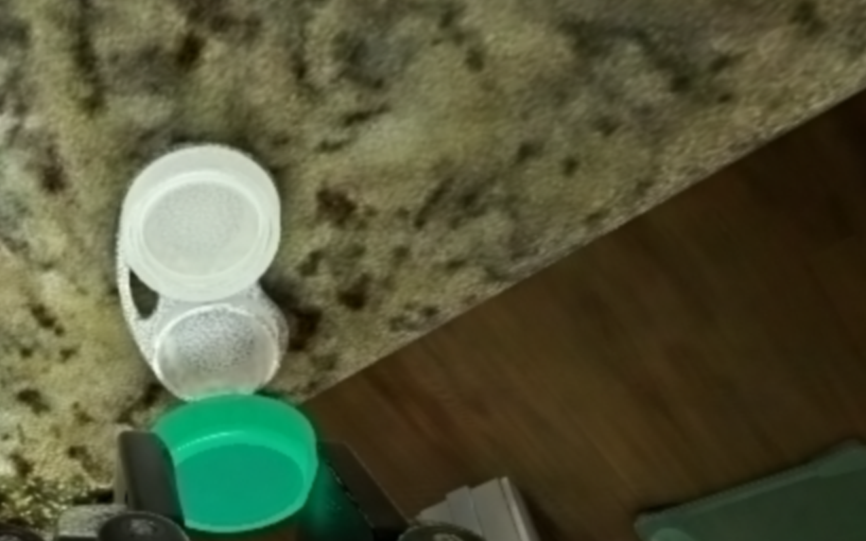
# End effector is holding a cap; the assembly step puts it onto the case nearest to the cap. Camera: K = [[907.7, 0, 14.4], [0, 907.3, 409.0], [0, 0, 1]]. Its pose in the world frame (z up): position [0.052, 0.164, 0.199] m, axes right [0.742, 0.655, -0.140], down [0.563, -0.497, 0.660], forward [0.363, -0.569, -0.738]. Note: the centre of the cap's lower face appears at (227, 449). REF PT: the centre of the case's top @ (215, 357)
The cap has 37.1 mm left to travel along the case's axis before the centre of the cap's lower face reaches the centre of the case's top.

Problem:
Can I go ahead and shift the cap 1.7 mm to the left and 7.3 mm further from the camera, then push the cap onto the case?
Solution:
No. Swing the cap's back end 4° to the left and 7° nearer to the camera, pivoting on its leading end. Then make that move, and push it straight on.

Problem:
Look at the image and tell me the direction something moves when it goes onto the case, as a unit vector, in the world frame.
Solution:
[0.00, 0.00, -1.00]

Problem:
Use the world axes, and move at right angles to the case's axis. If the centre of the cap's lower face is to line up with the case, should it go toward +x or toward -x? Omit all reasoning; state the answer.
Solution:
+x

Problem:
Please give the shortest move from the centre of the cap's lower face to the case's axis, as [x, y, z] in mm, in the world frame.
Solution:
[4.7, -5.9, 0.0]
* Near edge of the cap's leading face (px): (226, 393)
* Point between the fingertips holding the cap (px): (225, 481)
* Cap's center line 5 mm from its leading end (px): (230, 471)
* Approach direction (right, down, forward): [0.14, -0.66, 0.74]
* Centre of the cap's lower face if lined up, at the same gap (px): (219, 478)
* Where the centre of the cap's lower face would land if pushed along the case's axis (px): (221, 330)
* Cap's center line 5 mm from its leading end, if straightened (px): (228, 469)
